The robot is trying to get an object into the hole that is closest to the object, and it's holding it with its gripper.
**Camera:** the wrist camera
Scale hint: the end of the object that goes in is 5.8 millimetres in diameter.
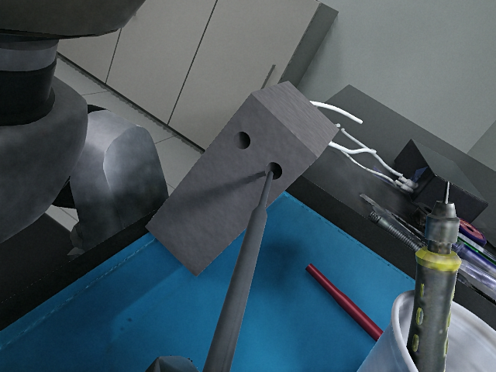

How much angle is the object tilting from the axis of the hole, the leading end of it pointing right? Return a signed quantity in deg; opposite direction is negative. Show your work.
Leading end at [270, 173]
50 mm back along its center line: [251, 244]
If it were straight, that would be at [221, 221]
The difference has a component of 28.1 px right
At about 2.98 px/mm, that's 28.1 / 2.98 = 9.4 mm
Its tail end leans asin(9.4 / 50) = 11° that way, so its leading end points left
=> -11
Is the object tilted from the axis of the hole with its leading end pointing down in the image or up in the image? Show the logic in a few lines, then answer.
Leading end at [270, 173]
50 mm back along its center line: [251, 244]
If it were straight, that would be at [221, 221]
The difference has a component of 19.7 px down in the image
At about 2.83 px/mm, that's 19.7 / 2.83 = 7.0 mm
Its tail end leans asin(7.0 / 50) = 8° that way, so its leading end points up in the image
=> up
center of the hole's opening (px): [273, 170]
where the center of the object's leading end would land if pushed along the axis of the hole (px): [273, 171]
